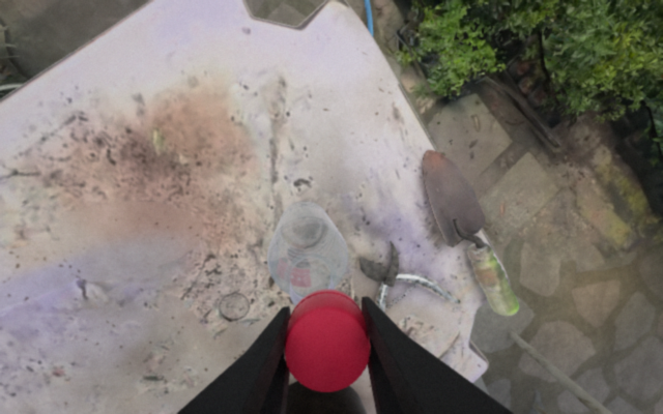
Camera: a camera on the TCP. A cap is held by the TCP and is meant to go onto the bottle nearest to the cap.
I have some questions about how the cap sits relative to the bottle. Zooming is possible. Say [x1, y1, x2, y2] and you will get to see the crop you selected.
[250, 230, 390, 370]
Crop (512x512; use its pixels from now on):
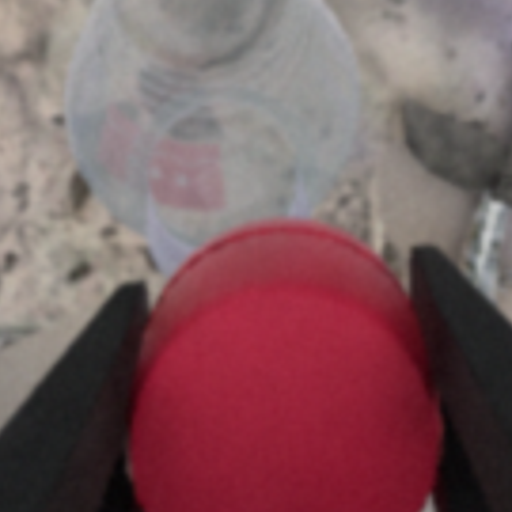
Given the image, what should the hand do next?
Tilt the cap's rear end 5° to the right and 7° away from the viewer, pivoting on its leading end. Move the cap 4 mm to the left. Then slide it straight on.
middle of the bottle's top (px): (229, 223)
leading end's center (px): (283, 352)
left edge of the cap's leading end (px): (147, 374)
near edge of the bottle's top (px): (217, 145)
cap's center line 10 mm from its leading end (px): (283, 400)
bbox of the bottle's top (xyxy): [146, 145, 310, 300]
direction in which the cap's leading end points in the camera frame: [-0.02, -0.02, 1.00]
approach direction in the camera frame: [-0.13, -0.13, 0.98]
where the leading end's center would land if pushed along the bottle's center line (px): (258, 219)
